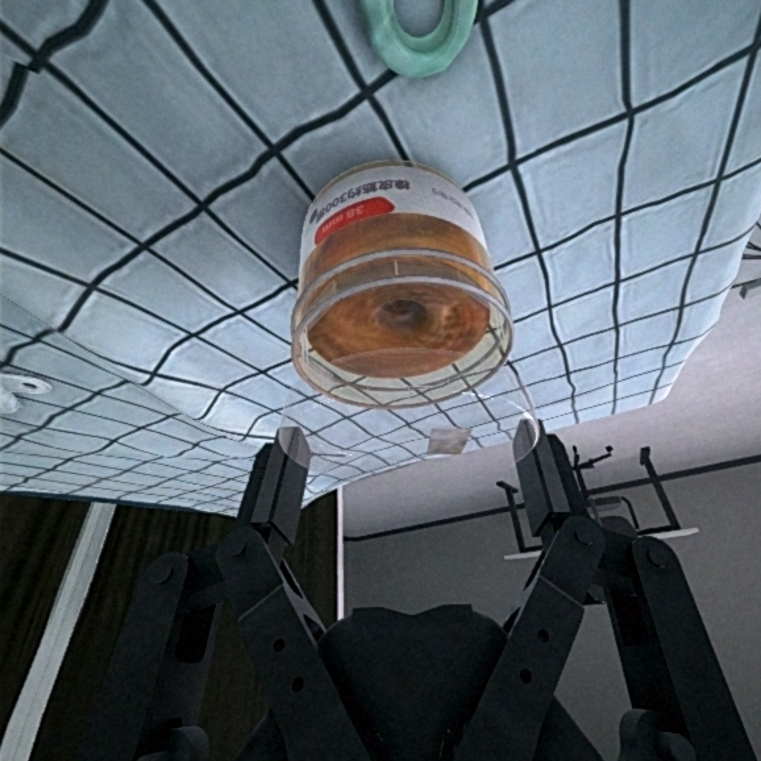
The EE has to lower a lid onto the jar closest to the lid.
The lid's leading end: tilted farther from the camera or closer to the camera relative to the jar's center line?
farther
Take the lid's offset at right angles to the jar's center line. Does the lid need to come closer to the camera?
Yes.
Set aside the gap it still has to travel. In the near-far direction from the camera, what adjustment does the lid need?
Move it nearer the camera.
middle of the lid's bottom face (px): (410,420)
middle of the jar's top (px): (406,361)
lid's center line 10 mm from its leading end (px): (410,446)
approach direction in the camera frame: [-0.11, -0.87, 0.48]
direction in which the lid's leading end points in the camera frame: [-0.03, -0.86, 0.51]
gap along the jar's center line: 23.0 mm
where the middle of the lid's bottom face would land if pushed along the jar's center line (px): (404,367)
